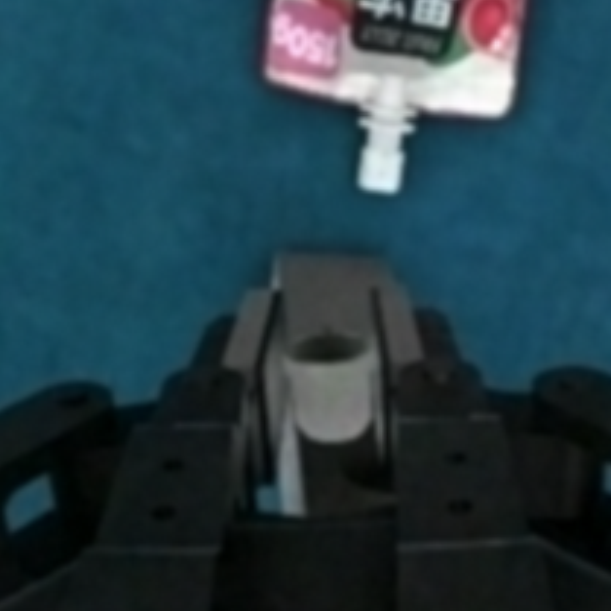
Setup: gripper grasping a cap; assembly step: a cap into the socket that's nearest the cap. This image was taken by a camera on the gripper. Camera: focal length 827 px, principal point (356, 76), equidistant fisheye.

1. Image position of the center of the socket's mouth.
(391, 464)
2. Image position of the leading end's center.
(334, 427)
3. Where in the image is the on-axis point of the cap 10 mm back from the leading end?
(331, 380)
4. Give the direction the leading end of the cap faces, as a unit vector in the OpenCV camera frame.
[0.06, 1.00, 0.05]
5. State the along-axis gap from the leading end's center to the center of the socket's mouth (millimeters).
4.7
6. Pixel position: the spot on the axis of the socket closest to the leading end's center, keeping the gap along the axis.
(393, 443)
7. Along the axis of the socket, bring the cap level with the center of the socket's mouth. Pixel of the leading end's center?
(332, 447)
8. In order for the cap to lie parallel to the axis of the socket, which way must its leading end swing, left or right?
left
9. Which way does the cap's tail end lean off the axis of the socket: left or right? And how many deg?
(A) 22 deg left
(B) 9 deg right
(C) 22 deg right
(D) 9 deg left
D
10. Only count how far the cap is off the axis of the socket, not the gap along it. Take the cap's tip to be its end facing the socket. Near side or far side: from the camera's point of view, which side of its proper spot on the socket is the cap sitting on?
Far side
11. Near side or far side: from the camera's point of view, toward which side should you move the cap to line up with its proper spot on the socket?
Near side
